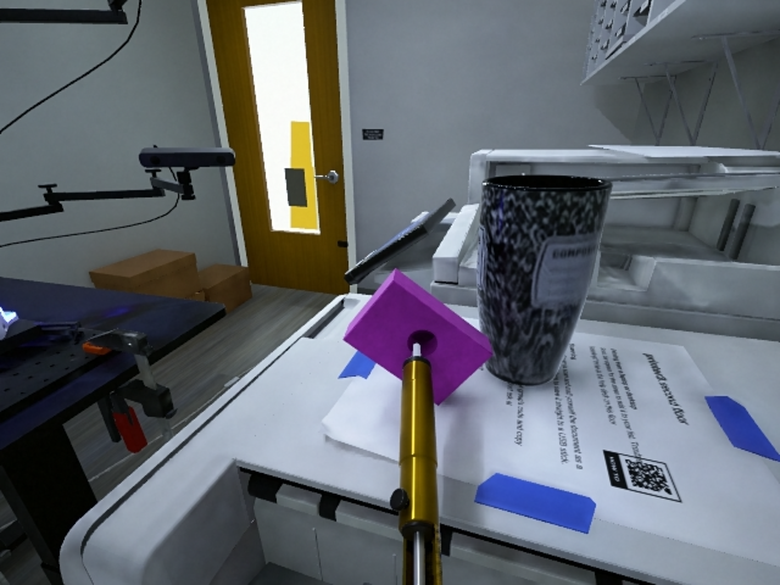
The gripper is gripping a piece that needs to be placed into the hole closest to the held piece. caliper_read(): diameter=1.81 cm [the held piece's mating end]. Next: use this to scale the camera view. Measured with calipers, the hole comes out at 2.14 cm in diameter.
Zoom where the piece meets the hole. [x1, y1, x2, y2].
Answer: [330, 320, 460, 450]
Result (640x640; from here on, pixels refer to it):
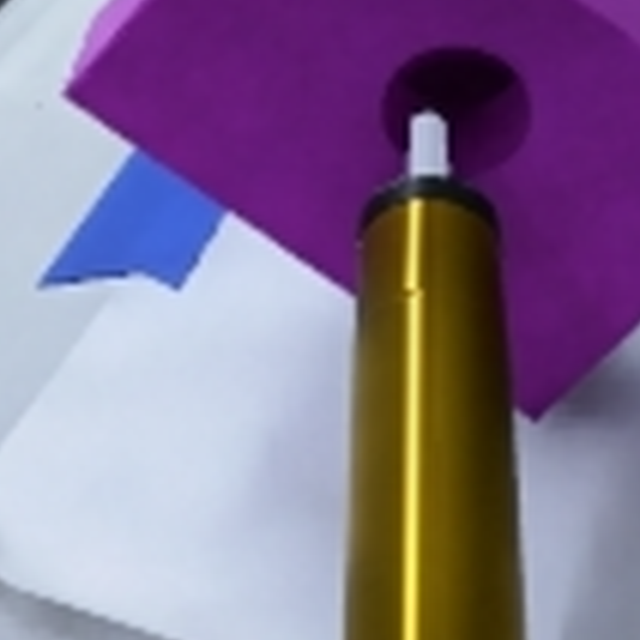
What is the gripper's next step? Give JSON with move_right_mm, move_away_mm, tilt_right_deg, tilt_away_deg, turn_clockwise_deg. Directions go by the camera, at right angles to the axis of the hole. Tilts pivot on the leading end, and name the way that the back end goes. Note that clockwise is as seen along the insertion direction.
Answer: {"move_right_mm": 4.0, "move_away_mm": -0.6, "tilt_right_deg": -2, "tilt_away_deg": -10, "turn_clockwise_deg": 0}
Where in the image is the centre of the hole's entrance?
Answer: (456, 112)
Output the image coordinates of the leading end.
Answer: (427, 125)
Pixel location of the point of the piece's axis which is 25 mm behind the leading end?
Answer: (429, 252)
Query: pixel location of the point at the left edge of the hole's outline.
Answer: (381, 109)
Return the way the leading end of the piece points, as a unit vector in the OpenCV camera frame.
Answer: [0.05, -0.54, 0.84]
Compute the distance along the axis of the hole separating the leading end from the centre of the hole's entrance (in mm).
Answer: 3 mm
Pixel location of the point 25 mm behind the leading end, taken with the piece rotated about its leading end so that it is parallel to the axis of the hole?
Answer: (423, 226)
